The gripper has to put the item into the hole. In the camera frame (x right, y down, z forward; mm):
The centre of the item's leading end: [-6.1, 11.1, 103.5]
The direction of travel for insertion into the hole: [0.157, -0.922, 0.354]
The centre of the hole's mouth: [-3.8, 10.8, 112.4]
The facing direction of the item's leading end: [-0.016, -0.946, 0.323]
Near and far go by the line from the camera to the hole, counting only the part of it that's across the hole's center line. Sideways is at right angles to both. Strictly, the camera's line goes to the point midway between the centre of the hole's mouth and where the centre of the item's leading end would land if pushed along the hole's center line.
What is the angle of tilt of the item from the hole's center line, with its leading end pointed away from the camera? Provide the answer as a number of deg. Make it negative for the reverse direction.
-1

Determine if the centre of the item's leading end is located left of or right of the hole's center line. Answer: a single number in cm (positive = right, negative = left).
-0.2

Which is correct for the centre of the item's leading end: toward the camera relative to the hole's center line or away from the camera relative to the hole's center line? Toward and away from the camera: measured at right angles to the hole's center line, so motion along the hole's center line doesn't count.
Toward

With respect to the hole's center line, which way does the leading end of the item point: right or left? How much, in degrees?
Left, 10 degrees
